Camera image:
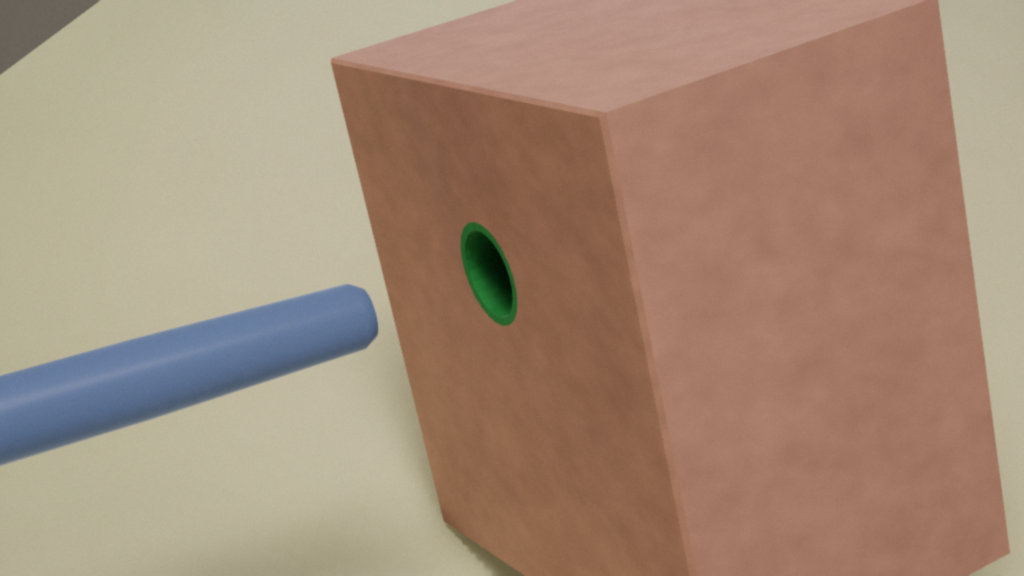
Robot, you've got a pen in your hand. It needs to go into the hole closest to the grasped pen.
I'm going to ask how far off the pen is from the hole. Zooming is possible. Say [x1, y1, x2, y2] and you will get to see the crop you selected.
[130, 46, 660, 576]
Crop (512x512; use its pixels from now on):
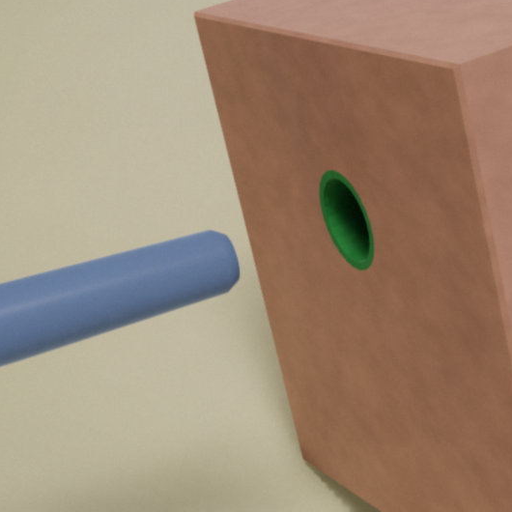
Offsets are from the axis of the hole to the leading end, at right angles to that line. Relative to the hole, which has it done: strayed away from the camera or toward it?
away
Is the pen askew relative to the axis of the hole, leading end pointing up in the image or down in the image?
Down
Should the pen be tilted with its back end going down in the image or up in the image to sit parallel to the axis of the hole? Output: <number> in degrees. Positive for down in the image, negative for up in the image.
4
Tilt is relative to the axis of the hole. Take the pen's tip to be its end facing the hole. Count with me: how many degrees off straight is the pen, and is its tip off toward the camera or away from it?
3 degrees, toward the camera.
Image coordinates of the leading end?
[229, 257]
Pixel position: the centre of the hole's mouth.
[346, 220]
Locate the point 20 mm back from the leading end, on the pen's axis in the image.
[104, 294]
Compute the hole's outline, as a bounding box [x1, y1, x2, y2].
[323, 178, 369, 262]
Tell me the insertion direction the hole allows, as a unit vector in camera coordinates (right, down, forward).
[0.85, -0.33, 0.41]
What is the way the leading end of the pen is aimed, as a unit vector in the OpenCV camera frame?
[0.89, -0.27, 0.36]
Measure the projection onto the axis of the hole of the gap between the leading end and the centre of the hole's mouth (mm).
16 mm
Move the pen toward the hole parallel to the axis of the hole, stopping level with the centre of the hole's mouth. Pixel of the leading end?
[320, 223]
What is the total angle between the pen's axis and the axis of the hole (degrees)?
5 deg
